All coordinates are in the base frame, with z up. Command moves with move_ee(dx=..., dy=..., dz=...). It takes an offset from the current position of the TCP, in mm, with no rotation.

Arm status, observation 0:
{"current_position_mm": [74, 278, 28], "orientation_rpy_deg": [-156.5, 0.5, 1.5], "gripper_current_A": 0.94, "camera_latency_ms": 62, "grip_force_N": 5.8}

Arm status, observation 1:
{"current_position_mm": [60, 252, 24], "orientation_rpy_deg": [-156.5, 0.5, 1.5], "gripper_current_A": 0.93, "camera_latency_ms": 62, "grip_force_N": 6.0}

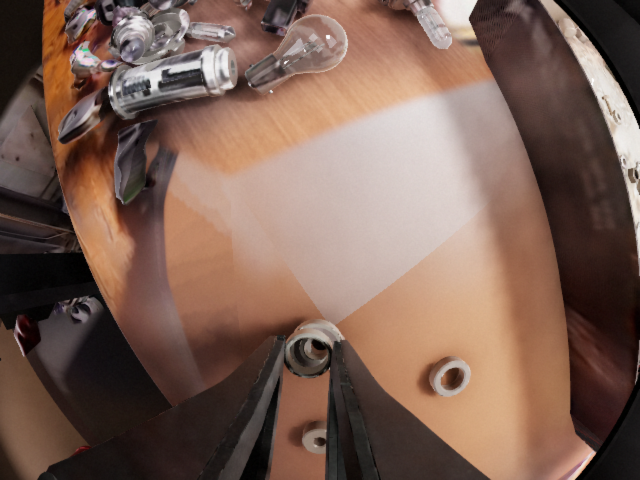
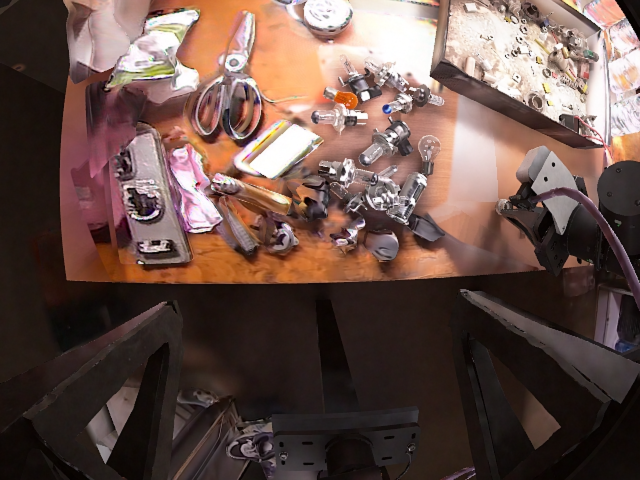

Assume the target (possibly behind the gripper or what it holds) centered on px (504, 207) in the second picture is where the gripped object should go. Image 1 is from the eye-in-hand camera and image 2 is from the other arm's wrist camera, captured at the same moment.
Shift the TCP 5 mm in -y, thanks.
move_ee(dx=0, dy=-5, dz=0)
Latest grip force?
6.0 N
